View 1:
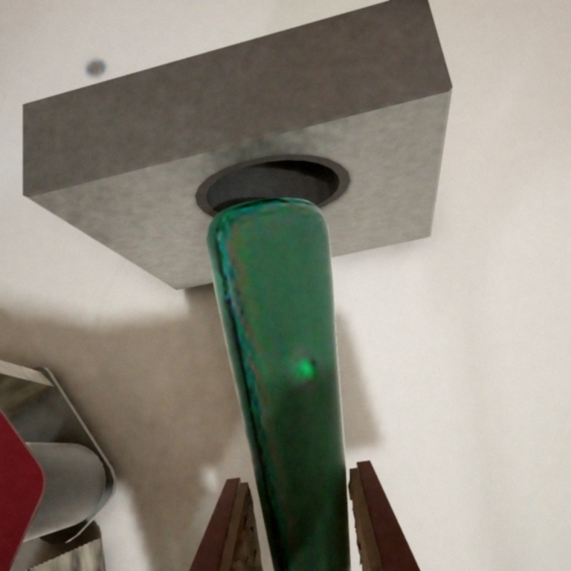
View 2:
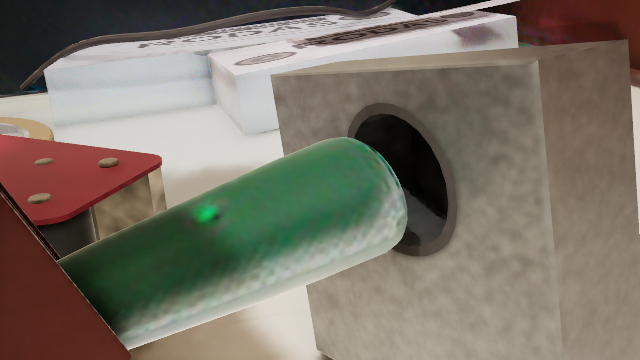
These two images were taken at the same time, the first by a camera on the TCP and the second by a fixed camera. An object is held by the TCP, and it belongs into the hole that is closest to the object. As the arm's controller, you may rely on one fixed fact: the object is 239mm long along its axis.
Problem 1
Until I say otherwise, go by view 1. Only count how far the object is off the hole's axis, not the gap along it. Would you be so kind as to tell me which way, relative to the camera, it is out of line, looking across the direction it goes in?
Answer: Away from the camera
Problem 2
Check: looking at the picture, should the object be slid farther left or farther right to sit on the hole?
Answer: Farther right
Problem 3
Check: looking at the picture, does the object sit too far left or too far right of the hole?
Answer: Too far left
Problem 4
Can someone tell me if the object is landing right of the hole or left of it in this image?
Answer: It's landing left of it.
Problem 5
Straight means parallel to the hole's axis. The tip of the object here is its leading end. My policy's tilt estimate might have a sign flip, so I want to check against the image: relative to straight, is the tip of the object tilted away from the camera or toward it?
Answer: The tip is tilted toward the camera.
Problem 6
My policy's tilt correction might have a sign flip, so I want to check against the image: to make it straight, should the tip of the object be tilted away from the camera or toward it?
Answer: The tip should be tilted away from the camera.
